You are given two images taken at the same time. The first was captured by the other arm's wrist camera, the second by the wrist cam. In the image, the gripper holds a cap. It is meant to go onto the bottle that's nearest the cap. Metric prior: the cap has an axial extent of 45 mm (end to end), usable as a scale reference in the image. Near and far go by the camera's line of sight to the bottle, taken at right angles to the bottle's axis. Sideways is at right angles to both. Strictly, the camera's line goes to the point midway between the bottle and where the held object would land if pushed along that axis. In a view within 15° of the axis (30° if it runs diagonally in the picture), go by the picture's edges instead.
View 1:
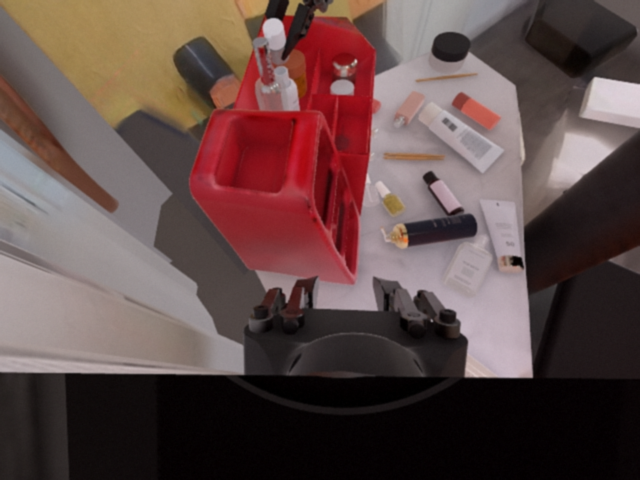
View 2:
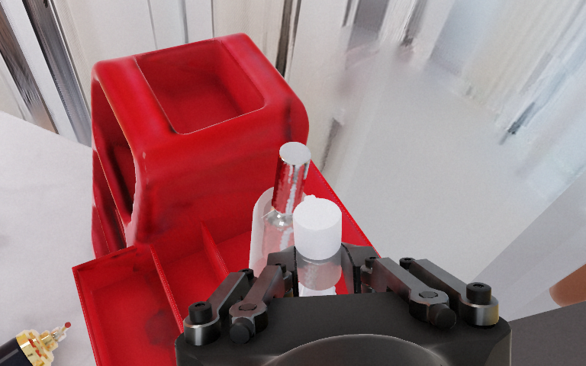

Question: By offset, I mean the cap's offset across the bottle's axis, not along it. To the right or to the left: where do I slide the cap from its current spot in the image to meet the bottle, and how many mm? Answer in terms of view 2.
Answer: To the right, 4.0 mm
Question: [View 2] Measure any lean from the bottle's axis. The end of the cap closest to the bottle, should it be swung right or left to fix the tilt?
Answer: It should be swung left.
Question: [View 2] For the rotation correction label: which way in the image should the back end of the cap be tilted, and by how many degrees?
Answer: Right, 14°
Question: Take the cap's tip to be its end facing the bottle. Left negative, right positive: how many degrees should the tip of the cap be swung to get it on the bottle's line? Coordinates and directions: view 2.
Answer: -14°
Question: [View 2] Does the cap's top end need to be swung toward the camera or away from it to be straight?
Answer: The top end needs to be swung toward the camera.
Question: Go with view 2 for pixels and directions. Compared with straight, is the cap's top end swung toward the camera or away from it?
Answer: The top end is swung away from the camera.
